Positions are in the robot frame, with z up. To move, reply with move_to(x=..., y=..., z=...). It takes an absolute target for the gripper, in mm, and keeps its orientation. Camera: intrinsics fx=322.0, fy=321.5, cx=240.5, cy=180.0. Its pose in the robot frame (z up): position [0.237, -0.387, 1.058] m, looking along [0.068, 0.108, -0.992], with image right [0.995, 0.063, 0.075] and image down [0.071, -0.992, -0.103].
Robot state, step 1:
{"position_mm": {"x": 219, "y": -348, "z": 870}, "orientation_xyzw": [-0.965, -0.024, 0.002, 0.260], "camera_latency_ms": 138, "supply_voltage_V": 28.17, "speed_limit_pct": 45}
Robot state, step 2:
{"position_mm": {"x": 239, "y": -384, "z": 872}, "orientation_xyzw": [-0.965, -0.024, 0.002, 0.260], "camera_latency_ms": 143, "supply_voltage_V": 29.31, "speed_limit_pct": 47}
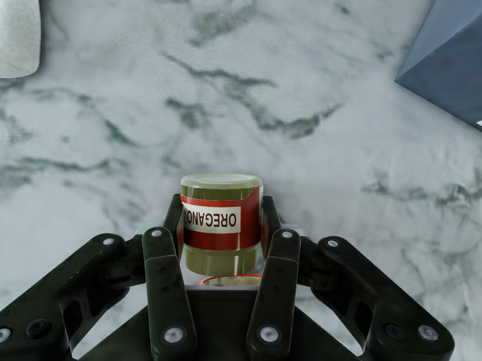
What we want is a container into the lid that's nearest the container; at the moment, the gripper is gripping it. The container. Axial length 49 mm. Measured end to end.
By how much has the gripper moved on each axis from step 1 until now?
{"x": 20, "y": -36, "z": 2}
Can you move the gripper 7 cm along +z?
move_to(x=239, y=-384, z=942)
